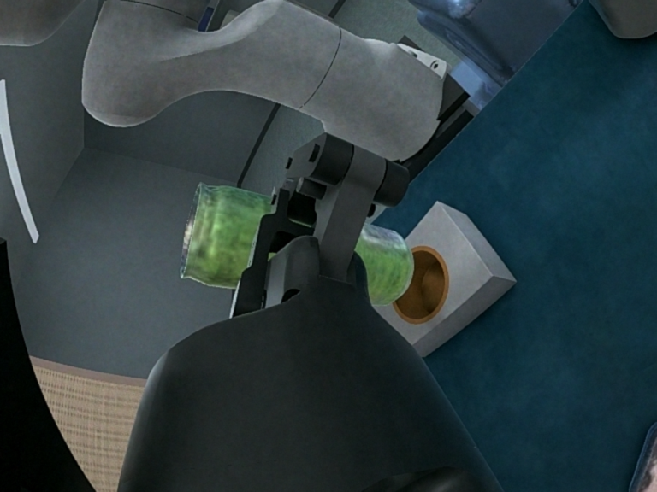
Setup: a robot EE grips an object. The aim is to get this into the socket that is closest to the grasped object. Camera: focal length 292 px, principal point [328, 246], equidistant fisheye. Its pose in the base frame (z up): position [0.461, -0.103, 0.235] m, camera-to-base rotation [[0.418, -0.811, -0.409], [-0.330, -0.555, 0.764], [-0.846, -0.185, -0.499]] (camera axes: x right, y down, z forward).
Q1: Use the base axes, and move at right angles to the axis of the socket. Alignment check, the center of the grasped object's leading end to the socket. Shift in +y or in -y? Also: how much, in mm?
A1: 4 mm -y

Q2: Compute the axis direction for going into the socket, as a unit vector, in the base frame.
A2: [0.00, 0.00, -1.00]
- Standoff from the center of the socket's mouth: 34 mm
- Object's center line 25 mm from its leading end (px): [366, 264]
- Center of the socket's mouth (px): [417, 284]

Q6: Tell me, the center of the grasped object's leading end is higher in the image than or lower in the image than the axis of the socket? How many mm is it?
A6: 9 mm higher

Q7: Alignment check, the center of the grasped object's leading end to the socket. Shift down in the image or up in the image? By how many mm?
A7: 9 mm down
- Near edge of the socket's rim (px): [444, 289]
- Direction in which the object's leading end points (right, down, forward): [0.84, 0.18, 0.51]
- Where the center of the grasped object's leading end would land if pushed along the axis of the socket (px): [419, 274]
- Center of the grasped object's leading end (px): [391, 269]

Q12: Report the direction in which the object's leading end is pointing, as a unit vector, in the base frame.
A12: [-0.01, 0.01, -1.00]
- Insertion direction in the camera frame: [0.85, 0.18, 0.50]
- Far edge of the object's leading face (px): [370, 266]

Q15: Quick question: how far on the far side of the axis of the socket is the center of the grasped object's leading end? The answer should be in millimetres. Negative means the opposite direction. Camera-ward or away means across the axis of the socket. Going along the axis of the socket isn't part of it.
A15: 0
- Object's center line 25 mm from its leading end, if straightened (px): [365, 264]
